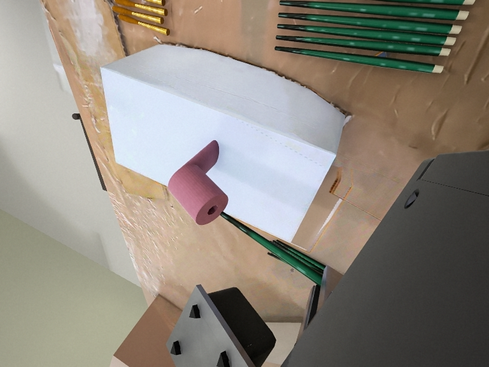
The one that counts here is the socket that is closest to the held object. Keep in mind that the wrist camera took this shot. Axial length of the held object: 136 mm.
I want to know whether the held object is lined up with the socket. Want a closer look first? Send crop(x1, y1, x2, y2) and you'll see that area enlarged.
crop(170, 150, 270, 250)
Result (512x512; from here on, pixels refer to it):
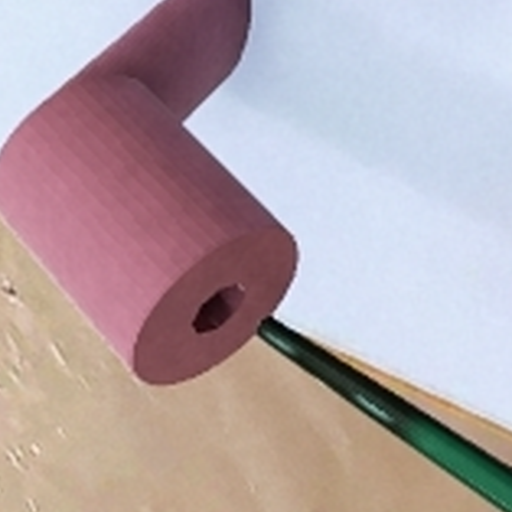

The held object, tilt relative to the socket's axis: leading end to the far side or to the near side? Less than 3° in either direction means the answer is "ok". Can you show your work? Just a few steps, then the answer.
If it were straight, the held object would be seen about 65° from end-on
It's seen about 71° from end-on
Its back end leans 71 - 65 = 6° to the far side, so its leading end points to the near side
Final answer: Near side

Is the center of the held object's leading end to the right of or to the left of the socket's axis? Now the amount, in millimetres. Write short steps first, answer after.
Leading end at (258, 322), socket at (218, 309)
Gap along the axis ≈ 4.4 mm
Pushed straight in, it lands at (238, 301)
Its miss has a component of 19.5 px right
Scale that way ≈ 7.33 px/mm
Offset = 19.5 / 7.33 = 2.7 mm
Final answer: 2.7 mm right

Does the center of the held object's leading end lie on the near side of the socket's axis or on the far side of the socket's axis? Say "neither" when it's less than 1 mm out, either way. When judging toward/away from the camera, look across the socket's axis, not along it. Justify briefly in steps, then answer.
Leading end at (258, 322), socket at (218, 309)
Gap along the axis ≈ 4.4 mm
Pushed straight in, it lands at (238, 301)
Its miss has a component of 7.4 px to the far side
Scale that way ≈ 3.27 px/mm
Offset = 7.4 / 3.27 = 2.3 mm
Final answer: Far side

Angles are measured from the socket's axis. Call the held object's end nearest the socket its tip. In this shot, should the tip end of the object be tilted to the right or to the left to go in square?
It should be tilted to the right.

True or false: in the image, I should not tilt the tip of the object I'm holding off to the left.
True

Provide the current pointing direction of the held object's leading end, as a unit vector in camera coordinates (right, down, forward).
[-0.82, -0.49, 0.30]

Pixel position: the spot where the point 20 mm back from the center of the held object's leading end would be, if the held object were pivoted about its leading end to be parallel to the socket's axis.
(352, 423)

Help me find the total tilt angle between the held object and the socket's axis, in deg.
14
